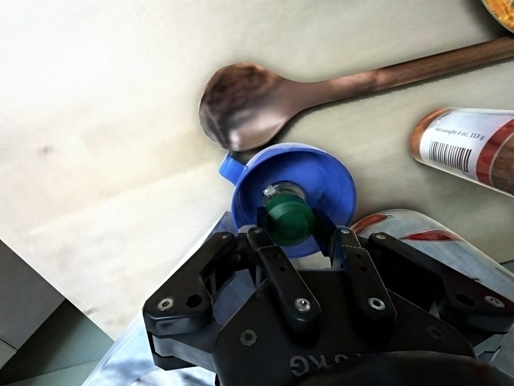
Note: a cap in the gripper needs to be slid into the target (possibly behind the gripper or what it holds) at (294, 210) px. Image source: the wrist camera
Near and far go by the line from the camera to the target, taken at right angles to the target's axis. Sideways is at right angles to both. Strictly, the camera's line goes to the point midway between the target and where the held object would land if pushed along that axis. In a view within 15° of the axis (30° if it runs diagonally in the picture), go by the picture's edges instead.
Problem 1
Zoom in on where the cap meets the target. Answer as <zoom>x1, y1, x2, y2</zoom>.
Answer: <zoom>190, 90, 450, 350</zoom>
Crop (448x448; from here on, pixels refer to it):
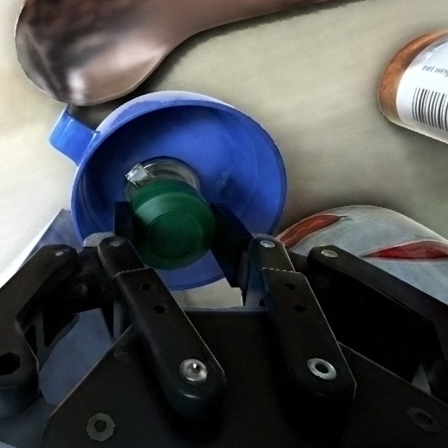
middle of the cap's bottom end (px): [165, 216]
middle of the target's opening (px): [179, 208]
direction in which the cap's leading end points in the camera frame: [-0.03, -0.38, 0.92]
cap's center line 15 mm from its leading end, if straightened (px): [171, 233]
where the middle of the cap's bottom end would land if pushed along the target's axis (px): [164, 213]
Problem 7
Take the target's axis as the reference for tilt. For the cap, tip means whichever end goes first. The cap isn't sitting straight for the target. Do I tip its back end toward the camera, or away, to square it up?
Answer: Away
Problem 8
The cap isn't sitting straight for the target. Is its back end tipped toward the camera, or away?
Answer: Toward
